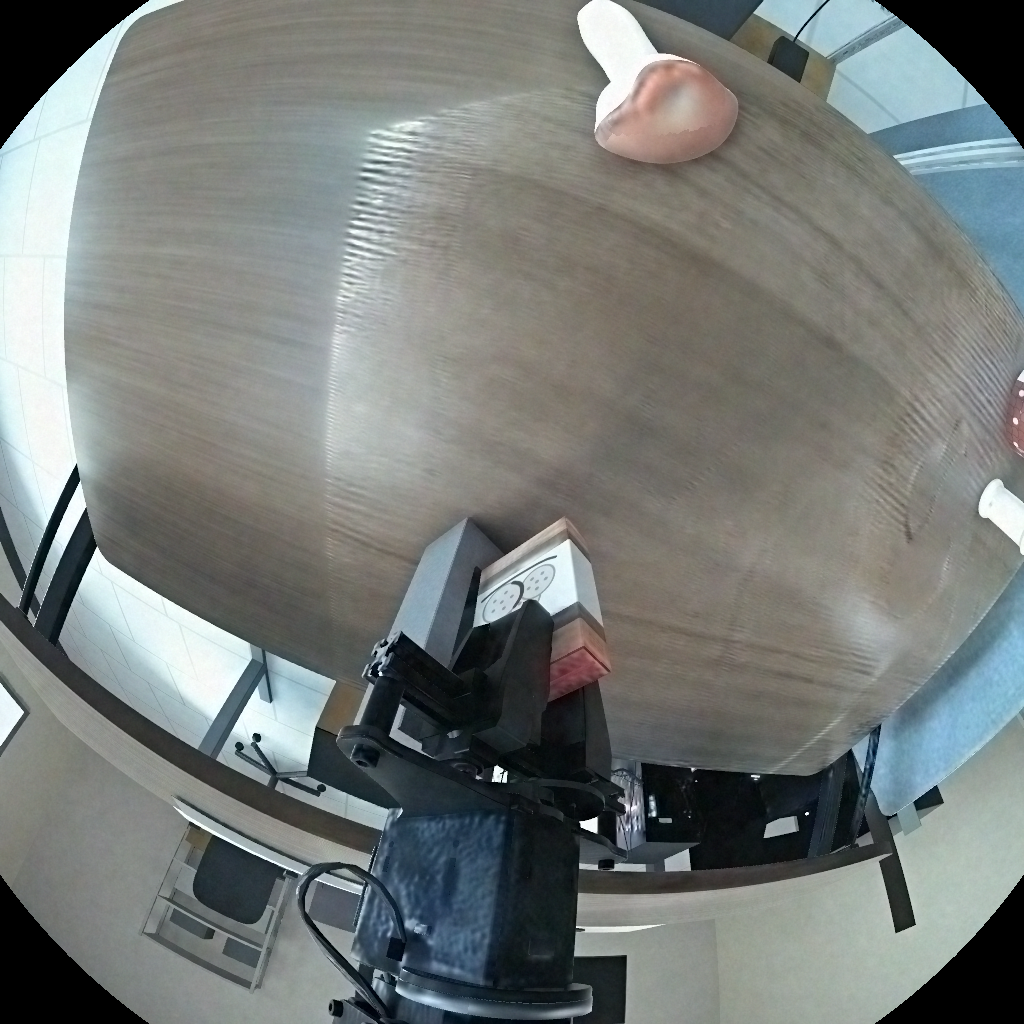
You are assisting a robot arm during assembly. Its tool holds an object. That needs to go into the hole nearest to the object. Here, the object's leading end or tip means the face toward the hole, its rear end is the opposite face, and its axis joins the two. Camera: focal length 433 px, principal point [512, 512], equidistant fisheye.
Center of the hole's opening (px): [474, 636]
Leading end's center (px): [485, 637]
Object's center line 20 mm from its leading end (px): [526, 615]
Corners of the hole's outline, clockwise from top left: [475, 564], [499, 587], [474, 728], [438, 705]
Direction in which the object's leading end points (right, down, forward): [-0.78, 0.54, 0.32]
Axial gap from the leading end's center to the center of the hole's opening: 4.0 mm
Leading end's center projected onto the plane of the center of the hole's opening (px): [478, 641]
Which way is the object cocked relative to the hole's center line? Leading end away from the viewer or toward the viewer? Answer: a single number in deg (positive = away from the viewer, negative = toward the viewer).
-4
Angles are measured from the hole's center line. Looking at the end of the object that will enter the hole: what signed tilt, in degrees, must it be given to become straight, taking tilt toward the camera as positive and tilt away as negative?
-4°
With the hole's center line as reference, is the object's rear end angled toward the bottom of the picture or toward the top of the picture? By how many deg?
1° up
